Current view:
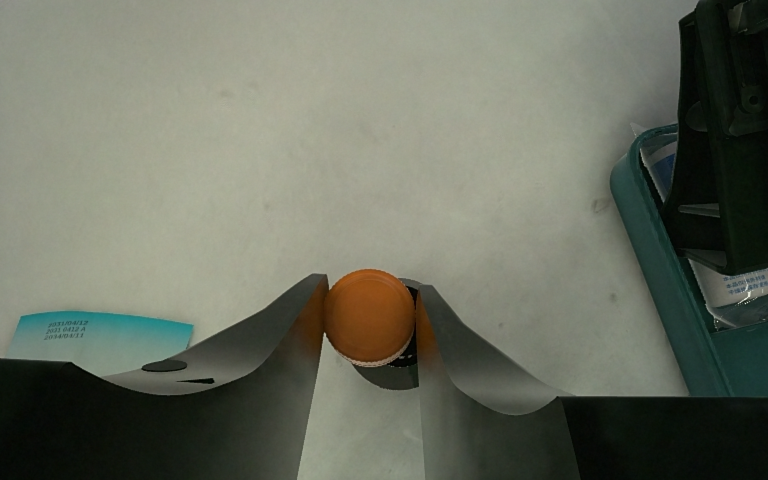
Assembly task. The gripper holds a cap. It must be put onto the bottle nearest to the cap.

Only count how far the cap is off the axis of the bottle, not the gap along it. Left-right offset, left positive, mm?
10.3 mm

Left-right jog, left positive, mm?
-10.3 mm

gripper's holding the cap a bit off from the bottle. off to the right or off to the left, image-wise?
to the left

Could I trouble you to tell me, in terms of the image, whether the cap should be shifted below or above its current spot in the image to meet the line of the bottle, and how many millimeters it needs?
Above, 0.8 mm

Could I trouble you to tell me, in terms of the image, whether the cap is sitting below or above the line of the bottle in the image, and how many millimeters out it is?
Below, 0.8 mm
